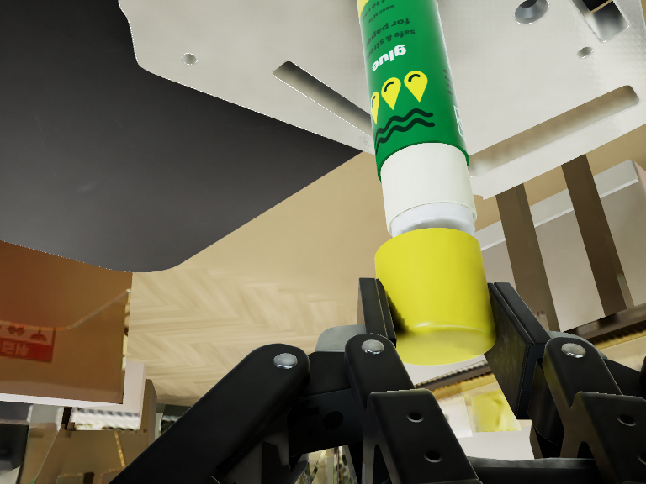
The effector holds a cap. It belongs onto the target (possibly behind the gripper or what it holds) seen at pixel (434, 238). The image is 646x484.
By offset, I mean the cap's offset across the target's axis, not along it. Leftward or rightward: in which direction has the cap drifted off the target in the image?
Leftward

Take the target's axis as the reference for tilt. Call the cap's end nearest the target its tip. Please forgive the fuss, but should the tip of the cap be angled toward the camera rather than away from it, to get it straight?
Yes

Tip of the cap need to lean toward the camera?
Yes
